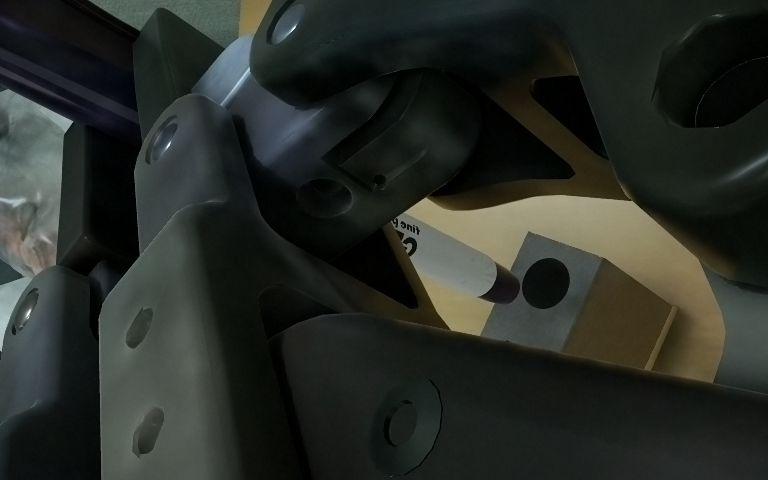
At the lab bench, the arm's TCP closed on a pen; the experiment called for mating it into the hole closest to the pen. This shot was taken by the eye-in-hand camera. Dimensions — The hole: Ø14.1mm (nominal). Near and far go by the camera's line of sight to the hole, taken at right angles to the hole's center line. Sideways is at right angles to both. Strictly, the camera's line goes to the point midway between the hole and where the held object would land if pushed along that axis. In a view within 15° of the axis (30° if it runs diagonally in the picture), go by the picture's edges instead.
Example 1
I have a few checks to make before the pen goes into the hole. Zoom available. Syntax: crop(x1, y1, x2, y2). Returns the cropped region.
crop(430, 220, 620, 410)
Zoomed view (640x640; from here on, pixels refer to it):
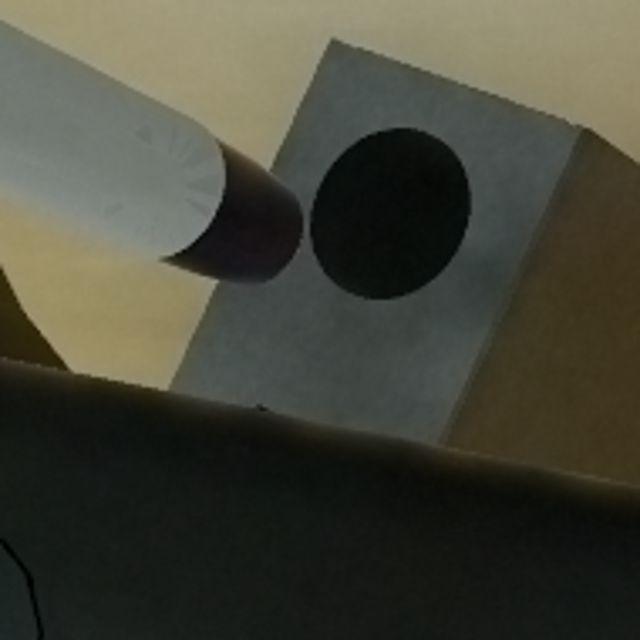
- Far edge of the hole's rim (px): (322, 177)
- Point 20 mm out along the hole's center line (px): (258, 137)
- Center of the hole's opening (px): (388, 213)
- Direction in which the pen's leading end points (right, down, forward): [0.63, 0.30, 0.71]

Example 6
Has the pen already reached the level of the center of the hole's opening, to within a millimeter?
No
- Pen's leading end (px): (269, 238)
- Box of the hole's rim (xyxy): [310, 127, 470, 300]
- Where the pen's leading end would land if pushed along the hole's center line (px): (375, 294)
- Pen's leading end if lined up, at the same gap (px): (284, 152)
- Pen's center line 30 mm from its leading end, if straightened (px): (36, 114)

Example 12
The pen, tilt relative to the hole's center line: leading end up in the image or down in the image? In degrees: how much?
Up, 1°
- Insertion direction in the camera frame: [0.62, 0.32, 0.71]
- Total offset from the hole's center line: 7 mm
